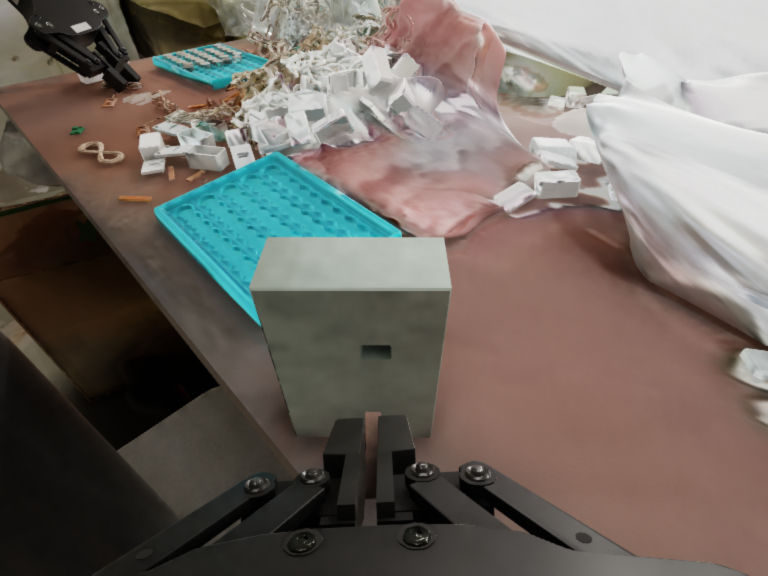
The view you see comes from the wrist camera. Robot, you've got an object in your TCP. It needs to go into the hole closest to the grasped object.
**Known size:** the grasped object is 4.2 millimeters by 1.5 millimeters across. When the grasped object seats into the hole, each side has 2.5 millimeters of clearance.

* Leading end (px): [372, 412]
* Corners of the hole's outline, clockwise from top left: [359, 345], [391, 345], [391, 359], [360, 359]
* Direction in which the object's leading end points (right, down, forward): [-0.02, -0.81, 0.59]
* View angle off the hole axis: 52°
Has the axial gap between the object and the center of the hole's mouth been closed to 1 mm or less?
No
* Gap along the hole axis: 15 mm
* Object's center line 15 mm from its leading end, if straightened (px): [370, 466]
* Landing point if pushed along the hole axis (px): [374, 367]
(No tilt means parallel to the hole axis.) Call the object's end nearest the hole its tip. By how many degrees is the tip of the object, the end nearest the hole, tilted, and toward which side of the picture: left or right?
2° to the left
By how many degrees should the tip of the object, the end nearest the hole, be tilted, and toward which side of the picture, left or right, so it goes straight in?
2° to the right
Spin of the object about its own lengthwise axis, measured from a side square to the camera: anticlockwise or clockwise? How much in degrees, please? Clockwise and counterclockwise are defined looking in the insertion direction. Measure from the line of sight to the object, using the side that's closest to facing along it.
6° clockwise
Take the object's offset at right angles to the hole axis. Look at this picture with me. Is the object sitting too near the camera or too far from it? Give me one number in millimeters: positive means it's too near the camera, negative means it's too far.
-7 mm
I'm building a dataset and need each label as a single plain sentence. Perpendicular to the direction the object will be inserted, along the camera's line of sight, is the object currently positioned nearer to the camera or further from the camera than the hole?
It is positioned further from the camera.
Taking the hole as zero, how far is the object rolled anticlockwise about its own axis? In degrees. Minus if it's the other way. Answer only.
-7
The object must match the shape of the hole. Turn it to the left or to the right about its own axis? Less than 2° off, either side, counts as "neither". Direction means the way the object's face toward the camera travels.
Left
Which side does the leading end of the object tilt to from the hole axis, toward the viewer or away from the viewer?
Toward
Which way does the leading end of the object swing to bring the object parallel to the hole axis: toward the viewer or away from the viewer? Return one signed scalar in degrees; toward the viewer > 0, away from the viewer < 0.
-11
